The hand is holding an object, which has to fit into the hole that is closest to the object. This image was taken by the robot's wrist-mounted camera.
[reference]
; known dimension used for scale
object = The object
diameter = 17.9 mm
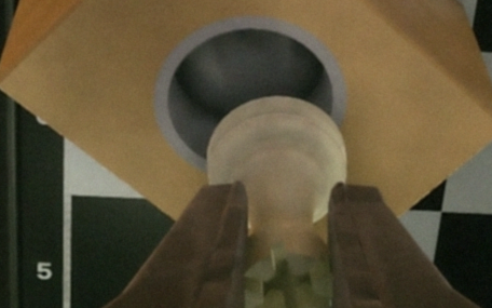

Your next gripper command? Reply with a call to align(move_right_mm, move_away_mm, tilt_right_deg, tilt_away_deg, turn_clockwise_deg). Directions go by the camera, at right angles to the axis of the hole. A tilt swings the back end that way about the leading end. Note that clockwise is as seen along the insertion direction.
align(-3.0, -6.7, 0, 0, 0)
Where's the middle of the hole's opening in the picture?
(250, 101)
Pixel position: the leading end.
(276, 154)
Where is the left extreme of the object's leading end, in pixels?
(207, 158)
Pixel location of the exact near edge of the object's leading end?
(273, 94)
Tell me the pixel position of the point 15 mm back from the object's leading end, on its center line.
(281, 225)
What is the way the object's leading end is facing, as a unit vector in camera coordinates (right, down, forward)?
[-0.05, -0.43, 0.90]
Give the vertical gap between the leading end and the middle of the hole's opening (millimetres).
2.5
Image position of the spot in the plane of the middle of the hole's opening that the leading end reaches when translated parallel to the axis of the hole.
(275, 143)
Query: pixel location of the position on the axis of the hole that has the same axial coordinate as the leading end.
(250, 111)
